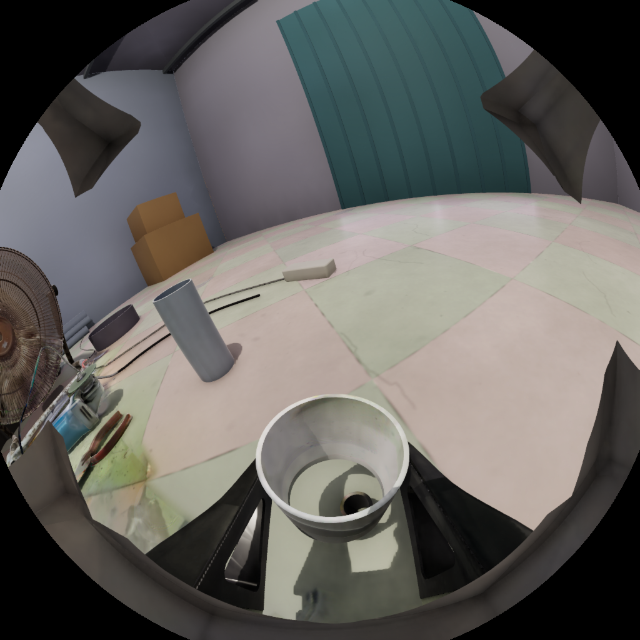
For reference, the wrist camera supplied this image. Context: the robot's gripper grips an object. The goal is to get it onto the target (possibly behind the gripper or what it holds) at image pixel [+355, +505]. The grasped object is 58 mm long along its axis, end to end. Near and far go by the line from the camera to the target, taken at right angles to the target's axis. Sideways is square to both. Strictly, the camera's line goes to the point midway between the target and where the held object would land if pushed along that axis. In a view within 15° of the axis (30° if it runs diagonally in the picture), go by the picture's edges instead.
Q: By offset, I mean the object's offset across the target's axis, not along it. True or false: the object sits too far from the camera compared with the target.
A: True

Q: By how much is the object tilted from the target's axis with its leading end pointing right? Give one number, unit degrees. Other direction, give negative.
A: -10

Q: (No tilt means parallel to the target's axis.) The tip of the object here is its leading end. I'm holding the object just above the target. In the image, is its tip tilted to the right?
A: No

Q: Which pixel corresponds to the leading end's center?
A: (336, 497)

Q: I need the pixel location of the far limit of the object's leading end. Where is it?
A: (311, 463)

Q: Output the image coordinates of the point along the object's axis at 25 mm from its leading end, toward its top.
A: (334, 482)

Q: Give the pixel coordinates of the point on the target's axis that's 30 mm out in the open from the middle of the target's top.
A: (345, 490)

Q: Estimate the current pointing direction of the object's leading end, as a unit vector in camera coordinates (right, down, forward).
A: [0.08, 0.87, 0.49]

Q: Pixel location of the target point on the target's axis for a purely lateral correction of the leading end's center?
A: (353, 502)
